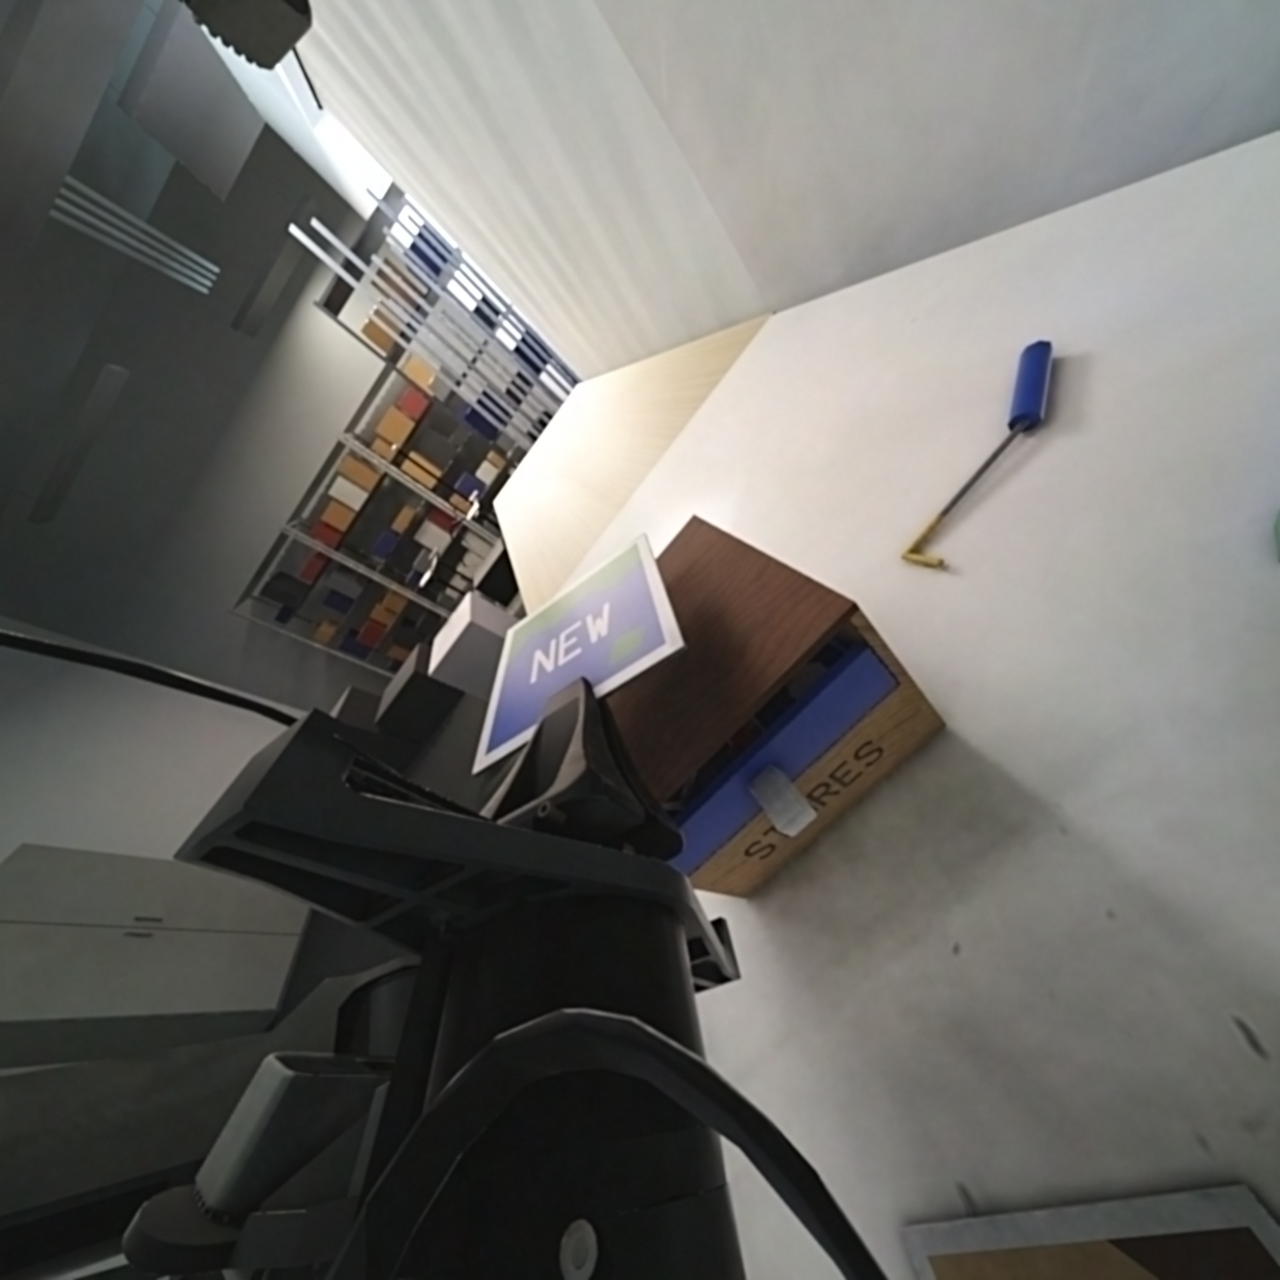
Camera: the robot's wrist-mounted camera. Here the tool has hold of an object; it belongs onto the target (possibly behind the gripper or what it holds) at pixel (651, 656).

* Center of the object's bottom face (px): [574, 638]
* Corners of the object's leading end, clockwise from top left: [511, 633], [647, 535], [687, 649], [476, 777]
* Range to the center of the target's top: 23.2 cm
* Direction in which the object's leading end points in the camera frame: [0.57, 0.62, 0.55]
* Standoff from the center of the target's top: 44.7 mm
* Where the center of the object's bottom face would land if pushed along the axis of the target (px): [632, 673]
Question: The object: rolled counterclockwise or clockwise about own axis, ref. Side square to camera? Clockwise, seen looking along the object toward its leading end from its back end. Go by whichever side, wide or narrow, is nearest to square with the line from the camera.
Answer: Clockwise
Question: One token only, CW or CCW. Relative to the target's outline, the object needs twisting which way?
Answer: CCW
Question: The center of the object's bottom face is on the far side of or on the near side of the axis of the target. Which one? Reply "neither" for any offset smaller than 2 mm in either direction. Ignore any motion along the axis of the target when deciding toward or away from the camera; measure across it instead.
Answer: Far side
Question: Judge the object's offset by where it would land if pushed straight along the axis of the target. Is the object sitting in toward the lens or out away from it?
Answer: out
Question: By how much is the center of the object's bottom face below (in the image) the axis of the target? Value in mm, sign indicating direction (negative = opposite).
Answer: 14.5
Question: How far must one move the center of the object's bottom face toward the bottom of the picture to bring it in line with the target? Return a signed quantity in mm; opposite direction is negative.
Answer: -14.5
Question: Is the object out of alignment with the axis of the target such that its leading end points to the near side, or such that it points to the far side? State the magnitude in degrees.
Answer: Far side, 1°
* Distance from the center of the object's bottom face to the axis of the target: 16.1 mm
